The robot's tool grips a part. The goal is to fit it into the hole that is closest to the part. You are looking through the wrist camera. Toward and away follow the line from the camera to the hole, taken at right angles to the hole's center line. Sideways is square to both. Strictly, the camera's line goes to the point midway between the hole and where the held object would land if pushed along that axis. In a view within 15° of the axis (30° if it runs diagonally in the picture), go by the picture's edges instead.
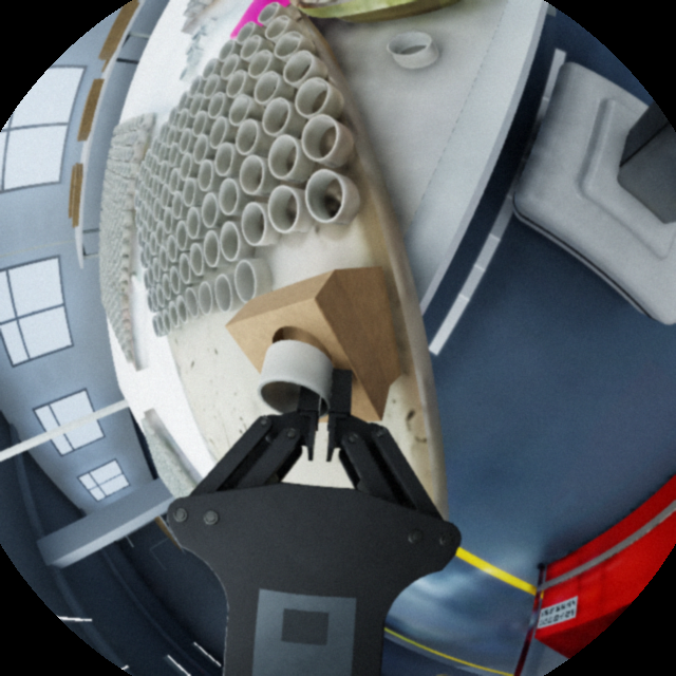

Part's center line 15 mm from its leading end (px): (295, 396)
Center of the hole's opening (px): (302, 358)
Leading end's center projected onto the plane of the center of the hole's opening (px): (305, 356)
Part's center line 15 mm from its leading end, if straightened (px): (286, 391)
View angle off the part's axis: 56 deg
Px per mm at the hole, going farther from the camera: 1.4
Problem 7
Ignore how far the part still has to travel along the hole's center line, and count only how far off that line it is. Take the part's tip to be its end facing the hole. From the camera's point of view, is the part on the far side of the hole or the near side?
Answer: The near side
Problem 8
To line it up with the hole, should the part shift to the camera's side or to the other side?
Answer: the other side
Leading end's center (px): (300, 365)
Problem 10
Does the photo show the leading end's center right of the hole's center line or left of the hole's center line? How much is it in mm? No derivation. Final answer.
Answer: Right, 1 mm
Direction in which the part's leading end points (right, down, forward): [0.05, -0.76, 0.65]
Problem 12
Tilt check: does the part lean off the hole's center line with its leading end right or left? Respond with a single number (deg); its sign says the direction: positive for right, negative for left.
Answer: -16
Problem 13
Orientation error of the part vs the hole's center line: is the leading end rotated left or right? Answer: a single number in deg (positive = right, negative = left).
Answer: -16
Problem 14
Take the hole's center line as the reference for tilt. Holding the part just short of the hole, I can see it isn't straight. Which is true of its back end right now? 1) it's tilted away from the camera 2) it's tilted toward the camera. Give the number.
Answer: 1
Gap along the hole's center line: 6 mm
